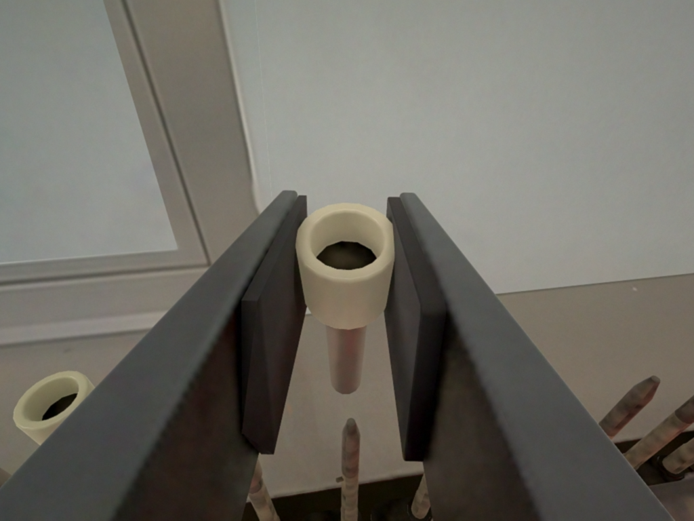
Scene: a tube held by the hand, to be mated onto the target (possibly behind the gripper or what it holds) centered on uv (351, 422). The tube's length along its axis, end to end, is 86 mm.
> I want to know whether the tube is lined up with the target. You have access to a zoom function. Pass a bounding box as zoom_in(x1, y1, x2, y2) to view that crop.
zoom_in(270, 300, 420, 450)
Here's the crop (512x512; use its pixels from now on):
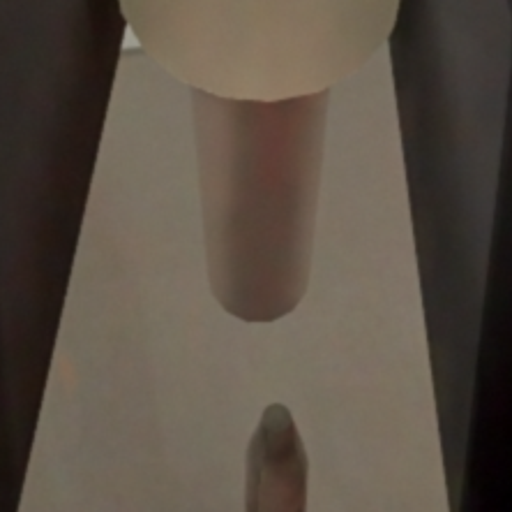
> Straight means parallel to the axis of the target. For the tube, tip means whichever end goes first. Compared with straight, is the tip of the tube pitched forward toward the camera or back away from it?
The tip is pitched back away from the camera.
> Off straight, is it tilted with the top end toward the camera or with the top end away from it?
Top toward
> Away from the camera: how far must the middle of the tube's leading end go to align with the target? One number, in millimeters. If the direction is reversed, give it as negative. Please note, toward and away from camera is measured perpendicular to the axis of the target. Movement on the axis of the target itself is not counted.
-2.1
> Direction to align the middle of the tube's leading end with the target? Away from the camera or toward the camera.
toward
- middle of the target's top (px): (276, 417)
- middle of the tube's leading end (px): (258, 269)
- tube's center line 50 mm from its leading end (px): (260, 69)
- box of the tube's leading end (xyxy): [207, 220, 310, 322]
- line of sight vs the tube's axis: 18.6°
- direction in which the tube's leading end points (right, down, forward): [-0.01, 0.60, 0.80]
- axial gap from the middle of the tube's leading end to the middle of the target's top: 31.3 mm
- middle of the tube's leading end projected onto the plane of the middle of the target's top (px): (258, 402)
